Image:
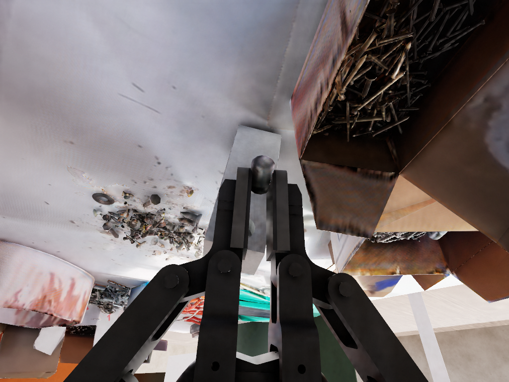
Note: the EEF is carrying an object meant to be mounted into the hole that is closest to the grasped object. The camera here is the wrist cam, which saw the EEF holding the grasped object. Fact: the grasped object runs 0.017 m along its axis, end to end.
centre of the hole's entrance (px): (243, 226)
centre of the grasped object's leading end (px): (259, 185)
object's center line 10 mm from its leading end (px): (261, 172)
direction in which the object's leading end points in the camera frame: [-0.08, 0.58, 0.81]
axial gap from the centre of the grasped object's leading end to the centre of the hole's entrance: 25.1 mm
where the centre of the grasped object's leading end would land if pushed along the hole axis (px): (250, 212)
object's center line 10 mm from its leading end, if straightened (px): (263, 172)
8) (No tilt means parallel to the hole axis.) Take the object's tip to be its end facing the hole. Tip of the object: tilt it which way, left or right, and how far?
5° to the left
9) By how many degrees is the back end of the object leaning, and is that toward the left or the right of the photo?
5°, toward the left.
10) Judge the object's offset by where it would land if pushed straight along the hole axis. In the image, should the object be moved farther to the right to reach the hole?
No
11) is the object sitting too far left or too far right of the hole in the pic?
too far right
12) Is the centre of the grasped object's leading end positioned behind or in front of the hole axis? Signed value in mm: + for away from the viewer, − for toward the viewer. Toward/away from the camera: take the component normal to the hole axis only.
9.8
